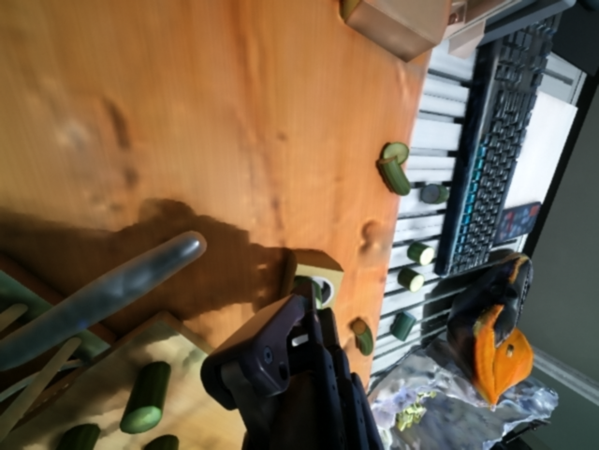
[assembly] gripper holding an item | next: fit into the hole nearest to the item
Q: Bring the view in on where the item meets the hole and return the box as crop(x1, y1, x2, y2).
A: crop(250, 220, 360, 330)
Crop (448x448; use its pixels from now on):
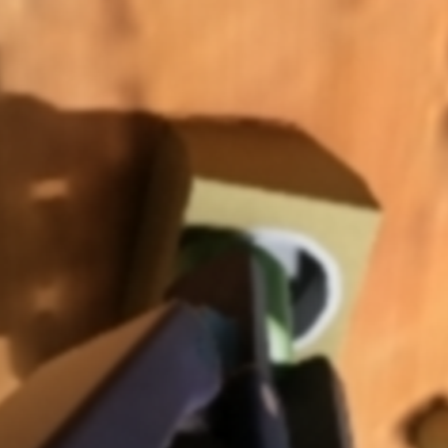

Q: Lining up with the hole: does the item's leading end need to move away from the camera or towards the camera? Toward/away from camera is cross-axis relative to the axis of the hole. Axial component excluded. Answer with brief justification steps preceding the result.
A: Leading end at (226, 288), hole at (266, 295)
Gap along the axis ≈ 3.7 mm
Pushed straight in, it lands at (225, 280)
Its miss has a component of 24.9 px towards the camera
Scale that way ≈ 3.46 px/mm
Offset = 24.9 / 3.46 = 7.2 mm
=> away

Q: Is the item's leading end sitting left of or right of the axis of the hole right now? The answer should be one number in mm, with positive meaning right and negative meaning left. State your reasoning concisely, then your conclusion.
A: Leading end at (226, 288), hole at (266, 295)
Gap along the axis ≈ 3.7 mm
Pushed straight in, it lands at (225, 280)
Its miss has a component of 36.3 px left
Scale that way ≈ 3.93 px/mm
Offset = 36.3 / 3.93 = 9.2 mm
=> -9.2

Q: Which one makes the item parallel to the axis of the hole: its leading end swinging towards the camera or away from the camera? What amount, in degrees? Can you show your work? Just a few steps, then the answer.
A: If it were straight, the item would be seen about 34° from end-on
It's seen about 37° from end-on
Its rear end leans 37 - 34 = 3° away from the camera, so its leading end points towards the camera
=> away, 3°

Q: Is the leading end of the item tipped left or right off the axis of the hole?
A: right

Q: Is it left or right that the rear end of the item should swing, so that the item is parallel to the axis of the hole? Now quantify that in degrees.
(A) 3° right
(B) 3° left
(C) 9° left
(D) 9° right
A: D
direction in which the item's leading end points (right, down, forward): [0.06, -0.32, 0.94]
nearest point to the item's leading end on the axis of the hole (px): (268, 304)
